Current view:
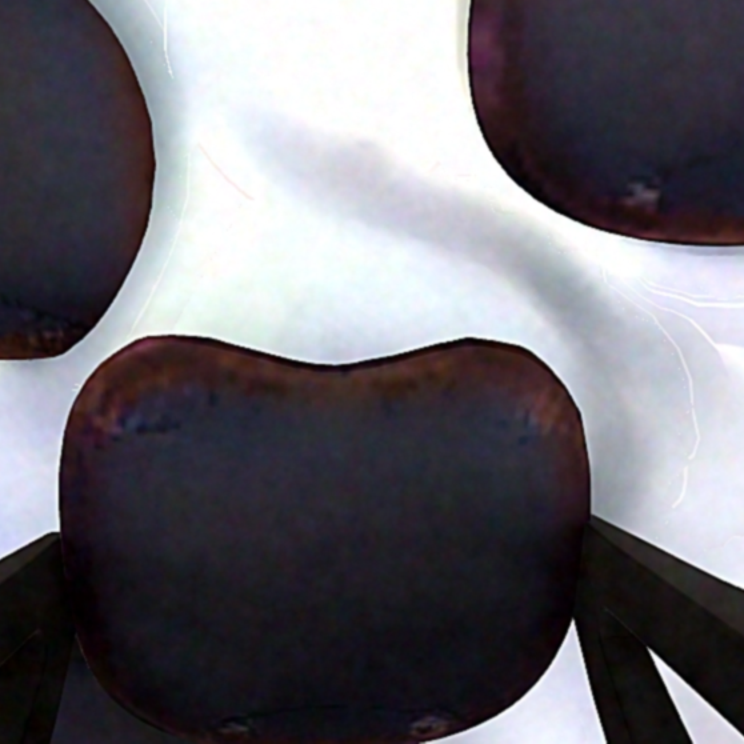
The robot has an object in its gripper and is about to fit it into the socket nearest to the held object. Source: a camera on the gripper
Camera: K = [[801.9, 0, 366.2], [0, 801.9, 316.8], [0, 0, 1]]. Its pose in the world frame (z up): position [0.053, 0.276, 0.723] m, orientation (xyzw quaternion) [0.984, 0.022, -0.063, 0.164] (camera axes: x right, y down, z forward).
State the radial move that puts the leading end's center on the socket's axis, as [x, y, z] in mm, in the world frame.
[12.5, -0.2, 0.0]
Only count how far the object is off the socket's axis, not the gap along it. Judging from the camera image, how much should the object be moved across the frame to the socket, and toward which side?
12 mm toward the right
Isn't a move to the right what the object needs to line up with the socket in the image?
Yes
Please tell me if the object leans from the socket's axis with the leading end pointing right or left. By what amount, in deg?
left, 11°
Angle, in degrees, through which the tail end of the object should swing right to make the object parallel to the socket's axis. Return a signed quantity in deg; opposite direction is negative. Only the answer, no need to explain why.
-11
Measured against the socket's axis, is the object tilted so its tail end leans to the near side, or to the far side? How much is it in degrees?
far side, 3°
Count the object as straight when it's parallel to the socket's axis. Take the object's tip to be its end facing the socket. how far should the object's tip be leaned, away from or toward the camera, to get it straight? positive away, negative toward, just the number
+3°
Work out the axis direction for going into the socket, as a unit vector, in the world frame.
[0.00, 0.00, -1.00]
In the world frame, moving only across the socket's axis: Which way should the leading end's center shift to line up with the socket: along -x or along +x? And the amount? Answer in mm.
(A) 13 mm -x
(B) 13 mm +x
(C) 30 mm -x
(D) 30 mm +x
B
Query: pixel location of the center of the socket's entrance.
[419, 470]
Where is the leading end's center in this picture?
[324, 549]
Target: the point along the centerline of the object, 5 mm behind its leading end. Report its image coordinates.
[324, 572]
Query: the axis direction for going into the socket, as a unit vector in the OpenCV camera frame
[0.13, -0.32, 0.94]
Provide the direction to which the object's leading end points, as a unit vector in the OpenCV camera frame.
[-0.05, -0.40, 0.92]
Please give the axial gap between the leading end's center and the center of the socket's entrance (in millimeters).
26 mm
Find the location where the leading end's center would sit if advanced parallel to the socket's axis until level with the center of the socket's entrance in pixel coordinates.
[350, 463]
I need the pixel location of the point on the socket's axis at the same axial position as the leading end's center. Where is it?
[406, 559]
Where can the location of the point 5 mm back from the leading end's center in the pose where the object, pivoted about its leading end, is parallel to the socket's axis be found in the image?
[317, 570]
